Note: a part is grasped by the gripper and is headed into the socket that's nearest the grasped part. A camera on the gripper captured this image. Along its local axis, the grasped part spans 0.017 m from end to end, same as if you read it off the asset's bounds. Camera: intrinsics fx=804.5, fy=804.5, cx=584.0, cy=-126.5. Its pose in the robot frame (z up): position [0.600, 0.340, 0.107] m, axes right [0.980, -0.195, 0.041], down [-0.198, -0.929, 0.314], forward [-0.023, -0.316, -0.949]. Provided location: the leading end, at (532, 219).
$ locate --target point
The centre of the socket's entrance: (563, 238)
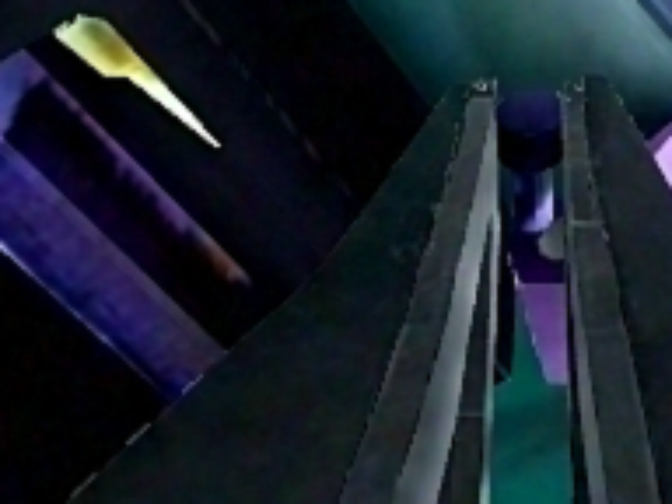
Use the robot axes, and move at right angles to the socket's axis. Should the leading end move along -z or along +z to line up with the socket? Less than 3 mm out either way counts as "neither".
neither
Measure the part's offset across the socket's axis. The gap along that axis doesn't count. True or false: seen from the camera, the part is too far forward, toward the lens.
False
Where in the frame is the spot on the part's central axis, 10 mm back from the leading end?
(531, 156)
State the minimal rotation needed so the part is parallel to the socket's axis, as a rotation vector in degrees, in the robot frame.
[-4, 0, 11]
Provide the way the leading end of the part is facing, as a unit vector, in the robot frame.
[-0.19, -0.98, -0.07]
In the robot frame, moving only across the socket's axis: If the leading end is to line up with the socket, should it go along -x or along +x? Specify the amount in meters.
0.0035 m +x
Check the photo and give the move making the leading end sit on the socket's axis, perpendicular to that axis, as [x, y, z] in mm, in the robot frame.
[3.5, 0.0, 1.7]
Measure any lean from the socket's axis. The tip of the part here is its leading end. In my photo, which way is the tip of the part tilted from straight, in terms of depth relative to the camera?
Away from the camera
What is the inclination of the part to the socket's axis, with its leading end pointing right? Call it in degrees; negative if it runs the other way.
-10
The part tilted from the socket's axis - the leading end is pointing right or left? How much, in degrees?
10 degrees left
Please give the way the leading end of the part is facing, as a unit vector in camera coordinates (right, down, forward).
[0.00, 0.93, 0.38]
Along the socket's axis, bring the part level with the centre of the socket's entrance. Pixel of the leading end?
(536, 233)
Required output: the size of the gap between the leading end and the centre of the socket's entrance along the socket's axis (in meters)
0.0022
